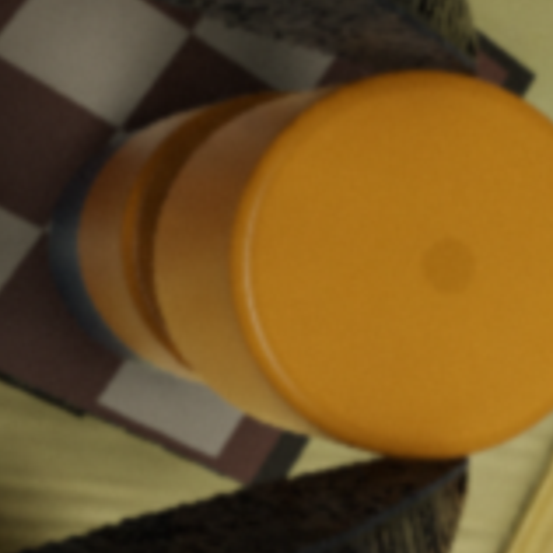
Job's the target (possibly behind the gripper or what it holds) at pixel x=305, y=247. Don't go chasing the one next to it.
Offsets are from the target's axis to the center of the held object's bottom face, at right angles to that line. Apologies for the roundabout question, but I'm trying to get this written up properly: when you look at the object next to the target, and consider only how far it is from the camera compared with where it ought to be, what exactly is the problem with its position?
It's too close to the camera
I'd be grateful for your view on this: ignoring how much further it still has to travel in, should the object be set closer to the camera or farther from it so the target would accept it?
farther
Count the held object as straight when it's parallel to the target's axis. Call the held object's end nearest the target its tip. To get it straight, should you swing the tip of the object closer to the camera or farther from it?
farther
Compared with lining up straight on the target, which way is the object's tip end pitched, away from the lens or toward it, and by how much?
Toward the lens, 2°
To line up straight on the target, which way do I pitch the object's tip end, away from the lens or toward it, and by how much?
Away from the lens, 2°
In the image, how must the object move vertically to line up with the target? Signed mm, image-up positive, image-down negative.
+2.7 mm
